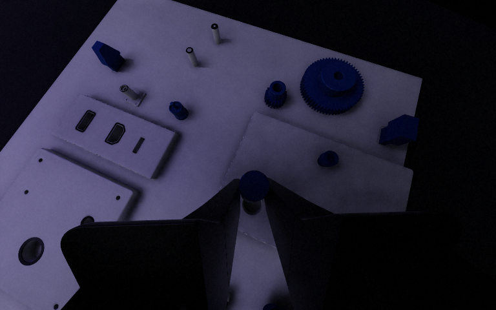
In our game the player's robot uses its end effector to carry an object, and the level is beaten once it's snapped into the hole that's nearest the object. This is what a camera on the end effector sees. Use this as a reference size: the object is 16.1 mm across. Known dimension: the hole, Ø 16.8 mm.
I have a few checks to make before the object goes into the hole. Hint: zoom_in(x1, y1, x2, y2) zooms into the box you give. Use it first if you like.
zoom_in(190, 150, 290, 250)
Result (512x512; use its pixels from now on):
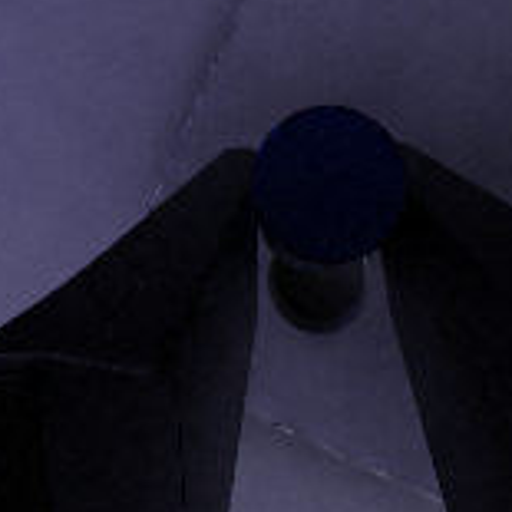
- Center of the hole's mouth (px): [319, 279]
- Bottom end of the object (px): [310, 218]
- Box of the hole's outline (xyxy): [269, 227, 370, 332]
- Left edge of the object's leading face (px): [260, 218]
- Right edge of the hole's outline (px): [370, 279]
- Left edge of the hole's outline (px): [268, 279]
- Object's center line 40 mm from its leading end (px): [325, 191]
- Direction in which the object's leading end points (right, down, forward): [-0.02, 0.31, 0.95]
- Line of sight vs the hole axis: 5.4°
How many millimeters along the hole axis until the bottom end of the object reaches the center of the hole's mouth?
Unclear from nearly end-on: roughly 0 to 11 mm. A look from the side would settle it.
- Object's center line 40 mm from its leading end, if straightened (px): [308, 227]
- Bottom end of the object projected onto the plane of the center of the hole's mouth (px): [311, 218]
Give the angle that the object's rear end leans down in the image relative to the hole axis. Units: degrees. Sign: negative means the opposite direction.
-5.6
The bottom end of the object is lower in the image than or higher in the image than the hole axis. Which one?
Higher
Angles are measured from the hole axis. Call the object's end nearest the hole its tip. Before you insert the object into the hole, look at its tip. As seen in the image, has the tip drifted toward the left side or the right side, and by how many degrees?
The left side, 2.7 degrees
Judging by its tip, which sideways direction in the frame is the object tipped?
Left
